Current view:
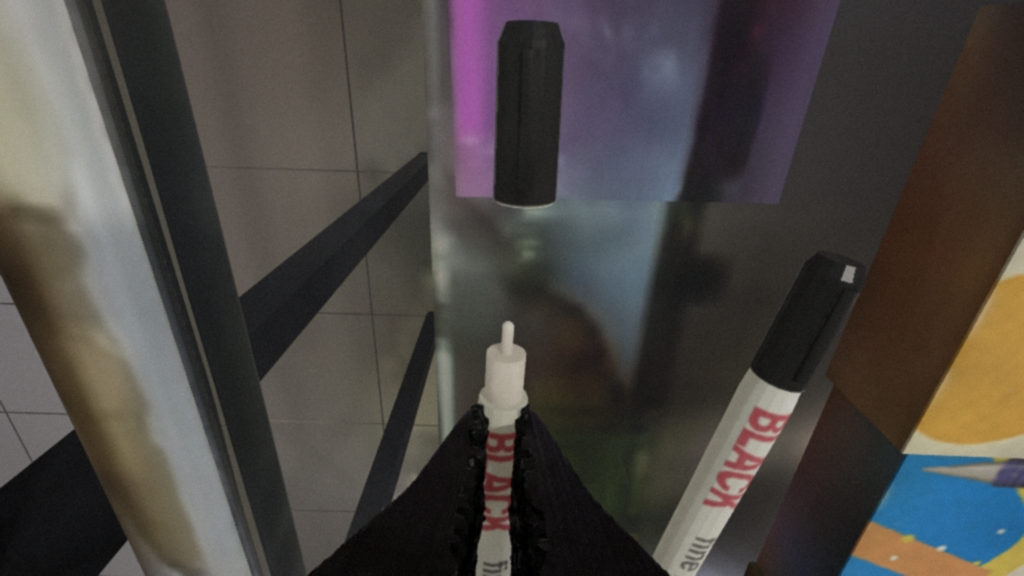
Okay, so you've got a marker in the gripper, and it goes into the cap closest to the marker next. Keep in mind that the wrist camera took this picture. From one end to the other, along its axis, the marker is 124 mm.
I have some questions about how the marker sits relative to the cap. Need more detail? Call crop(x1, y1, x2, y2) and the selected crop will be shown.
crop(370, 130, 700, 460)
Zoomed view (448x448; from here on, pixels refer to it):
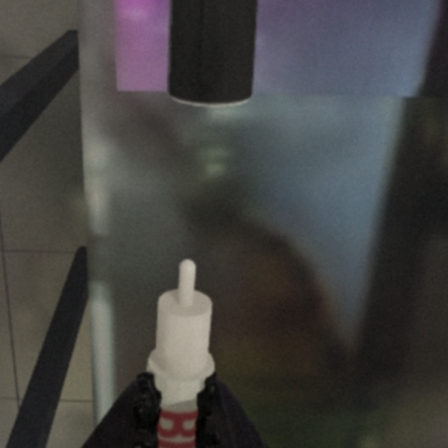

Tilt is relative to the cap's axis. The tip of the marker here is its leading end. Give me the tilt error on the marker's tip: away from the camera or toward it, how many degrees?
Away from the camera, 2°

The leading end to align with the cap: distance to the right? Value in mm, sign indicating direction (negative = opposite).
2

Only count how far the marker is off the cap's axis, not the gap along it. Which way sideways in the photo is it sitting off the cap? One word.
left

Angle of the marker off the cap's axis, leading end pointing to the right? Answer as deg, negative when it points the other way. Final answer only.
2

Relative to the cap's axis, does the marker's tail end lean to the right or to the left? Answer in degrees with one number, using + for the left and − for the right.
2

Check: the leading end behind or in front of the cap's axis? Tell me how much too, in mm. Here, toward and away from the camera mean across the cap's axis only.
2 mm in front
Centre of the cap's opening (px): [209, 96]
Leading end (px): [188, 260]
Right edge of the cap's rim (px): [245, 97]
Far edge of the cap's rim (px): [209, 87]
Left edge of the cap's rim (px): [173, 94]
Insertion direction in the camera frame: [0.03, -0.91, -0.42]
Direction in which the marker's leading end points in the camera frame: [0.06, -0.92, -0.39]
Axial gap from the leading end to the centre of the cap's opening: 22 mm
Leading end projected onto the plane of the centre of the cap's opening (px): [193, 99]
